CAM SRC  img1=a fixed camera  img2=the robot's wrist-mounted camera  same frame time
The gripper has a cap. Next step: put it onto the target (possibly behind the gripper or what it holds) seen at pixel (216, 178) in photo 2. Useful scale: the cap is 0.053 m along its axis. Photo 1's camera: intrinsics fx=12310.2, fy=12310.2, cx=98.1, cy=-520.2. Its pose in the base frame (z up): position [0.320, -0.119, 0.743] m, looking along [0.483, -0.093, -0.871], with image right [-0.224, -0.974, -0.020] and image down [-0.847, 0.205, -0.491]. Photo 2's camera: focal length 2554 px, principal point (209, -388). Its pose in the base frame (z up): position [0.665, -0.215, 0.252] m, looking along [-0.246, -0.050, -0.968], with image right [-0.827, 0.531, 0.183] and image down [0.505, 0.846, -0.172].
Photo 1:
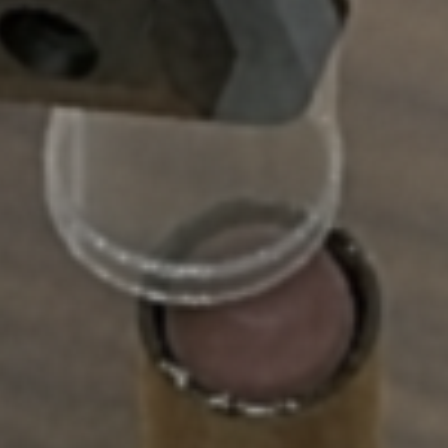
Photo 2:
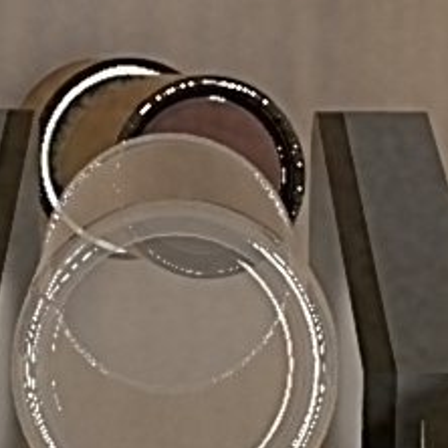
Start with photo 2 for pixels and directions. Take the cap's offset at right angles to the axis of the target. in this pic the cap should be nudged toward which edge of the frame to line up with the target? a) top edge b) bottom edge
a
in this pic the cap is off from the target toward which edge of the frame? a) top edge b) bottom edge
b
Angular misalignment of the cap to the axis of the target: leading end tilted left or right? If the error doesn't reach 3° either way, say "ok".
right
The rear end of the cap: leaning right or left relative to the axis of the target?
left
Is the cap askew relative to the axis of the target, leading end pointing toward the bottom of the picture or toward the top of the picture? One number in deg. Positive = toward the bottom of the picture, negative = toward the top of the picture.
-2
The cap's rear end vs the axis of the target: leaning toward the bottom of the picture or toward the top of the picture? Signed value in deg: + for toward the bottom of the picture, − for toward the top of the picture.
2
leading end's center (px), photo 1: (192, 183)
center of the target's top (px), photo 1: (259, 282)
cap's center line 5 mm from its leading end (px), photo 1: (193, 136)
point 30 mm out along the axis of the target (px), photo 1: (254, 62)
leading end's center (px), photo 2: (169, 260)
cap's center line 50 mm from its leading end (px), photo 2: (175, 361)
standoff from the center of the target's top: 2.4 mm
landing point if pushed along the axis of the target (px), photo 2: (163, 257)
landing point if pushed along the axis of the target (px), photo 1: (193, 200)
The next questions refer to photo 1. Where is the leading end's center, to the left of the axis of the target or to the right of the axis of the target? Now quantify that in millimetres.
left, 3.9 mm
